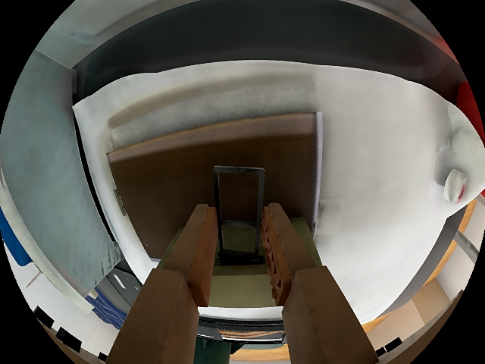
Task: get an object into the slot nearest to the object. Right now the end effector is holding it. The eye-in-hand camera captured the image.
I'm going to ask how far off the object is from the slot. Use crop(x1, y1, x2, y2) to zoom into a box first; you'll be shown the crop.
crop(160, 130, 300, 270)
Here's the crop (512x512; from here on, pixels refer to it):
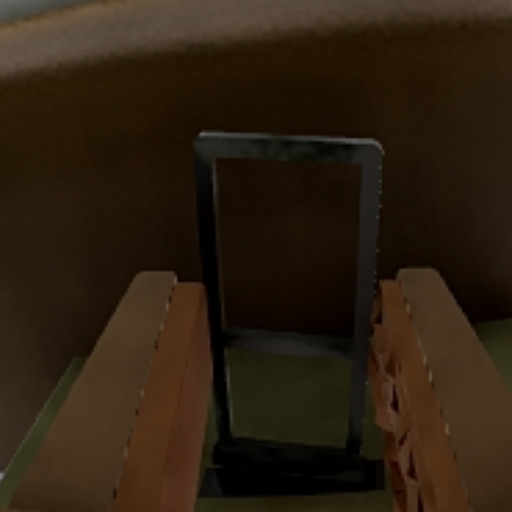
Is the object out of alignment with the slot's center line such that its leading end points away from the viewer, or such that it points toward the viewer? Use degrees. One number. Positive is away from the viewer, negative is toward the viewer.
4
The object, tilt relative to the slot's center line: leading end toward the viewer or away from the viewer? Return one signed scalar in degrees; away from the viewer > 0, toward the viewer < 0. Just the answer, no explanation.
4
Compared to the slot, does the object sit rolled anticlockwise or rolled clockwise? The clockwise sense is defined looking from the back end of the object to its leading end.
clockwise
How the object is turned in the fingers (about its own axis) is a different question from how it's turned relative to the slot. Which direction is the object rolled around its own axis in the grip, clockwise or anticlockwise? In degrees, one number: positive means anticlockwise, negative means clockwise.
-10
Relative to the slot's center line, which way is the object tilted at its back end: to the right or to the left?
right
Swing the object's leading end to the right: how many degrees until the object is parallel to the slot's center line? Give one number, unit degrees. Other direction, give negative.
9
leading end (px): [288, 468]
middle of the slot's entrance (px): [291, 480]
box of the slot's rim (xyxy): [206, 460, 375, 496]
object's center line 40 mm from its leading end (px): [285, 165]
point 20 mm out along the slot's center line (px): [259, 359]
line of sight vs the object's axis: 42 degrees
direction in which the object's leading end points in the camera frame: [0.00, 0.92, 0.39]
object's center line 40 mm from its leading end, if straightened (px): [214, 166]
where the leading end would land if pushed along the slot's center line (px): [292, 480]
